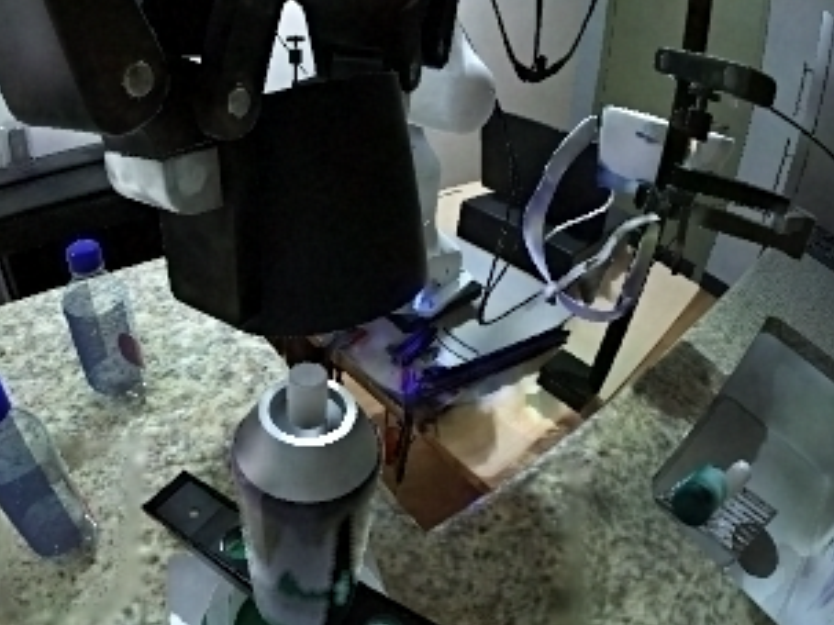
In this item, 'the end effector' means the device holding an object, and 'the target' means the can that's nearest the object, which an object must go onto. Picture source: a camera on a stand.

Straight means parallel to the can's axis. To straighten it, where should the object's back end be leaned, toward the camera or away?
It should be leaned toward the camera.
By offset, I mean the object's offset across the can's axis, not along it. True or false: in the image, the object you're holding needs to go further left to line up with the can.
True
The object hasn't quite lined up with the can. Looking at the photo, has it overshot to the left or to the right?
It has overshot to the right.
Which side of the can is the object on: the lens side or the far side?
the lens side
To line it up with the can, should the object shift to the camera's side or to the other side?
the other side
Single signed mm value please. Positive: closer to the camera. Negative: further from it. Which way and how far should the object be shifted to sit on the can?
-2.4
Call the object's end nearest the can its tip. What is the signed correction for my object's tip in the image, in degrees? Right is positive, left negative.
-12°
